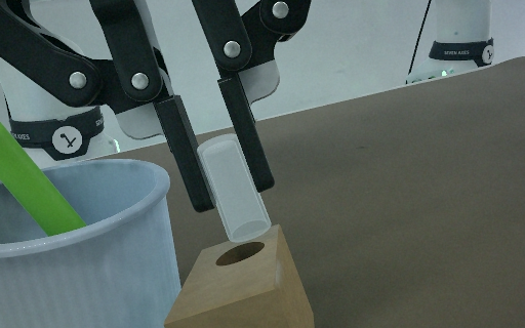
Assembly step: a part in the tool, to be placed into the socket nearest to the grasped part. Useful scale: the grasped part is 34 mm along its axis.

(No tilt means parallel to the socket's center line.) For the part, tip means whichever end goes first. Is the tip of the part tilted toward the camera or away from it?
away
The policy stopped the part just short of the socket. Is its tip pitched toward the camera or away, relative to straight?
Its tip is pitched away from the camera.
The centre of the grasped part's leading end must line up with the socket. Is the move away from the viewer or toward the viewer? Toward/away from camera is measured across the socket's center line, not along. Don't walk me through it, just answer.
toward
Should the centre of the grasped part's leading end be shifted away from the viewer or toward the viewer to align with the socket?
toward
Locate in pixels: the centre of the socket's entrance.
(240, 253)
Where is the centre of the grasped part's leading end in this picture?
(249, 230)
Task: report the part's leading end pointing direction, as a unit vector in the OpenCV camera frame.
[0.31, 0.90, 0.31]
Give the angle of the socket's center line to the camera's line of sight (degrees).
73
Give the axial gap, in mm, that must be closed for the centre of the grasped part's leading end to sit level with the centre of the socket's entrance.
4.3 mm
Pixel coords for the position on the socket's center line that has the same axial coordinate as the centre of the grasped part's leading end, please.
(235, 241)
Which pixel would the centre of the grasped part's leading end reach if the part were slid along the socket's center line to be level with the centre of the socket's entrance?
(253, 241)
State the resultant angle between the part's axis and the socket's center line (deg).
10
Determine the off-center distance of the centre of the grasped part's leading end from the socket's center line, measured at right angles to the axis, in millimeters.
9.2
